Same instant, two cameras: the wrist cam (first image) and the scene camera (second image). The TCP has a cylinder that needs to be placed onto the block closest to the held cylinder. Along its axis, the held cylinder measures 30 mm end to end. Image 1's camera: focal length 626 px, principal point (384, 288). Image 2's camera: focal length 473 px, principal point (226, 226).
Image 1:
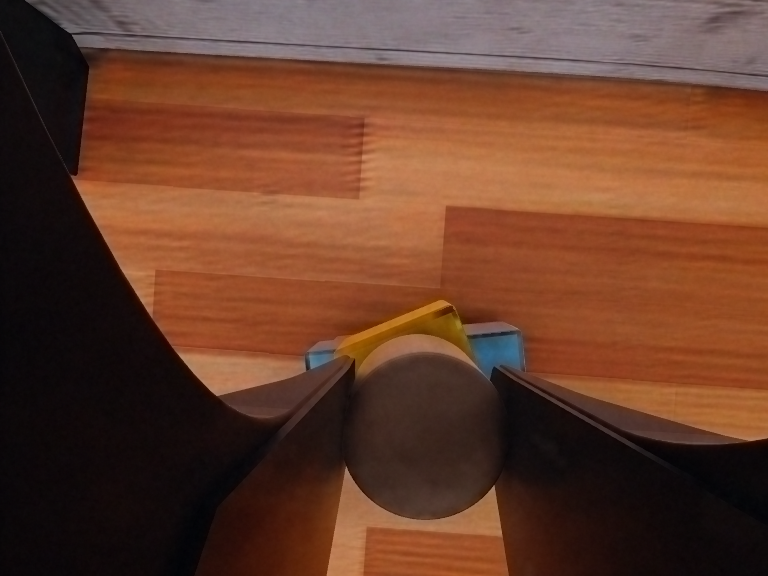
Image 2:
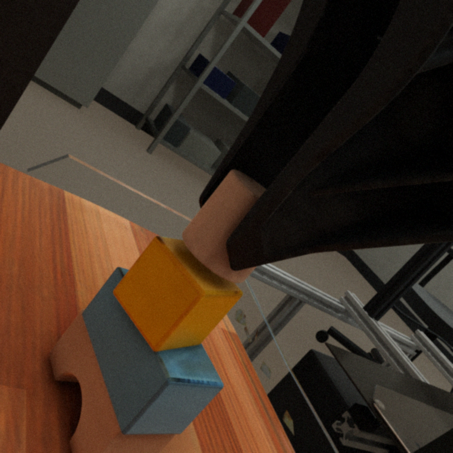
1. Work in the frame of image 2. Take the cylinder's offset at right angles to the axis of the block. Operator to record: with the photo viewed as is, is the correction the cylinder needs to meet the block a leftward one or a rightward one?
Leftward
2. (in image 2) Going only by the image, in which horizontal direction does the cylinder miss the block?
Rightward
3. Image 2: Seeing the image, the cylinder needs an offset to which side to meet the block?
The left
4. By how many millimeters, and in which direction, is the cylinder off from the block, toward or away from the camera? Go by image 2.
1.1 mm away from the camera
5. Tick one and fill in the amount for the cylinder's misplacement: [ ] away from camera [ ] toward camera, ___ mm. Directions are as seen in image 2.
Away from camera, 1.1 mm
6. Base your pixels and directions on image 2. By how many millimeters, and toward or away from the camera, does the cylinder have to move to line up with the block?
1.1 mm toward the camera.
